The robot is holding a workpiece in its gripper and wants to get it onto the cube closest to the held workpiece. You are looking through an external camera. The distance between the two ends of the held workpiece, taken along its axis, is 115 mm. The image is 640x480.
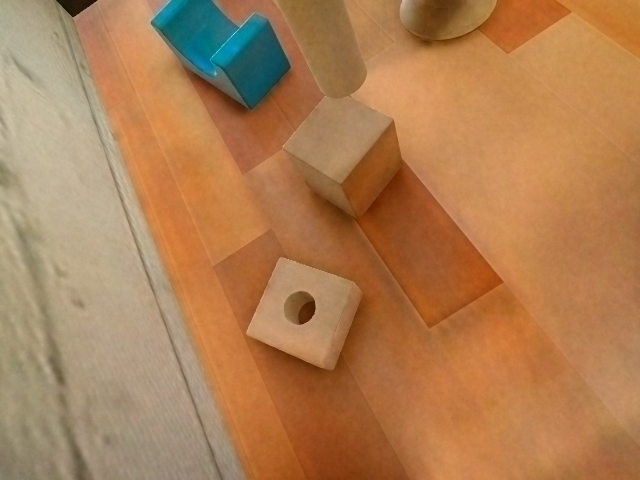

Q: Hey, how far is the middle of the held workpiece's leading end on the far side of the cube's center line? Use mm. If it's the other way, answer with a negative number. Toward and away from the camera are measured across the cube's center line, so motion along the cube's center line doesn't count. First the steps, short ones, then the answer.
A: Bottom at (343, 78), cube at (335, 133)
Gap along the axis ≈ 18.2 mm
Pushed straight on, it lands at (355, 115)
Its miss has a component of 8.8 px to the far side
Scale that way ≈ 2.33 px/mm
Offset = 8.8 / 2.33 = 3.8 mm
Answer: 3.8

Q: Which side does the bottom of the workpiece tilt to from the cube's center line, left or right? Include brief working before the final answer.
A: Bottom at (343, 78)
20 mm back along its center line: (319, 25)
If it were straight, that would be at (325, 25)
The difference has a component of 5.3 px left
At about 3.87 px/mm, that's 5.3 / 3.87 = 1.4 mm
Its upper end leans asin(1.4 / 20) = 4° that way, so its bottom points right
Answer: right

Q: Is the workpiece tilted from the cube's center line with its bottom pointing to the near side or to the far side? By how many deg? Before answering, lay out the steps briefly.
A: If it were straight, the workpiece would be seen about 44° from end-on
It's seen about 46° from end-on
Its upper end leans 46 - 44 = 2° to the far side, so its bottom points to the near side
Answer: 2° to the near side
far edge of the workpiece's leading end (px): (336, 61)
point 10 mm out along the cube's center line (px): (328, 115)
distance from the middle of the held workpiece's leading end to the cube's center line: 9.3 mm
